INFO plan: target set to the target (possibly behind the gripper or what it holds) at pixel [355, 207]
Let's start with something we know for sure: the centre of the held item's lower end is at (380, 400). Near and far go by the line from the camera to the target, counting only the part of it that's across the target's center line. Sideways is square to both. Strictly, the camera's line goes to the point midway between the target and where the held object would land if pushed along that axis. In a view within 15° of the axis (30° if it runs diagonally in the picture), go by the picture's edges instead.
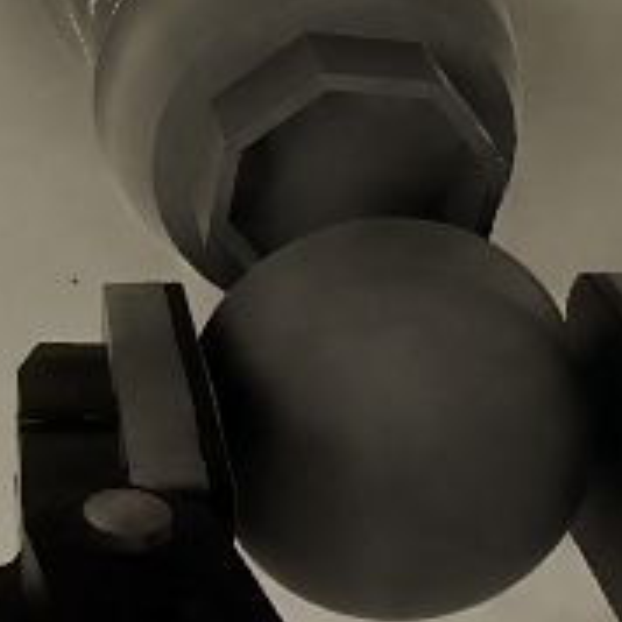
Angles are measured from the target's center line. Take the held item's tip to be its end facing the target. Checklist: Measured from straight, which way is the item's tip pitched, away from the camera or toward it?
The tip is pitched 7° away from the camera.

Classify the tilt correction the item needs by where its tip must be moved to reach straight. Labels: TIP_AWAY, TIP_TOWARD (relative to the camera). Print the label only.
TIP_TOWARD

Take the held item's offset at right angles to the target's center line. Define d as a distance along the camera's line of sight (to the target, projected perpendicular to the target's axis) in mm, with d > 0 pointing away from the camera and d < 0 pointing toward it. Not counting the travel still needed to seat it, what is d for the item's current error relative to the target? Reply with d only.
11.1

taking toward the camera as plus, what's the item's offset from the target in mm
-11.1 mm

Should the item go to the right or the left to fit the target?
It should go to the right.

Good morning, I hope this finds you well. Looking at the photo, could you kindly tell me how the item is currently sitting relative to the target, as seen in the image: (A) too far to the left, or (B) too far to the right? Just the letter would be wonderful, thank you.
A

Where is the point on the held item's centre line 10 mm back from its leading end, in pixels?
(405, 459)

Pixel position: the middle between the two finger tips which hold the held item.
(367, 394)

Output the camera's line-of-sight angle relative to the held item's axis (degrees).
28°

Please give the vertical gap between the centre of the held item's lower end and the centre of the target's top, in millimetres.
10.5 mm

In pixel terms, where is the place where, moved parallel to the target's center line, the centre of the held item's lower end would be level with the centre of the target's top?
(352, 331)
